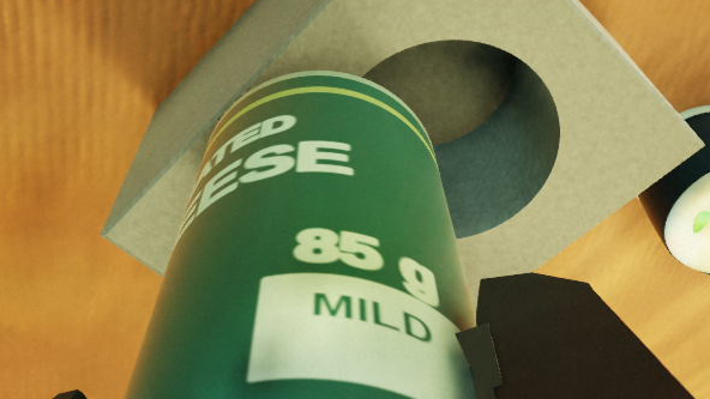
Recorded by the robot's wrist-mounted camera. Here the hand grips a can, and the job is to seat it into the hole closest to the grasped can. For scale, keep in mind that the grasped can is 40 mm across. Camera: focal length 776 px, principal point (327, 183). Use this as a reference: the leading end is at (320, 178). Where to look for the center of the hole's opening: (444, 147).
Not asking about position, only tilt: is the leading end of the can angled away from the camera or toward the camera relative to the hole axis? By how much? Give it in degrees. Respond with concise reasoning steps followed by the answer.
If it were straight, the can would be seen about 31° from end-on
It's seen about 28° from end-on
Its back end leans 31 - 28 = 3° toward the camera, so its leading end points away from the camera
=> Away, 3 degrees
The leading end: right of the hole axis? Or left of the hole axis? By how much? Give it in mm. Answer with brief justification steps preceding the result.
Leading end at (320, 178), hole at (444, 147)
Gap along the axis ≈ 6.8 mm
Pushed straight in, it lands at (320, 159)
Its miss has a component of 124.7 px left
Scale that way ≈ 5.6 px/mm
Offset = 124.7 / 5.6 = 22.3 mm
=> Left, 22.3 mm
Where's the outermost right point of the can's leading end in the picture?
(436, 165)
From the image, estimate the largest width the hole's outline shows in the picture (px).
230 px
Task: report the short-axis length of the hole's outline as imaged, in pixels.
198 px
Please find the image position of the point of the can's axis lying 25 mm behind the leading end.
(317, 260)
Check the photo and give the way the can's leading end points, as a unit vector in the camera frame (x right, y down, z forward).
[0.01, -0.48, 0.88]
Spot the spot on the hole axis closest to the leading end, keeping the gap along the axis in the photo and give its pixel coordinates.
(449, 166)
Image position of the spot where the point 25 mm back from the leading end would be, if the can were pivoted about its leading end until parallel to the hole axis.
(317, 267)
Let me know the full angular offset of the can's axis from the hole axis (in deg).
3 degrees
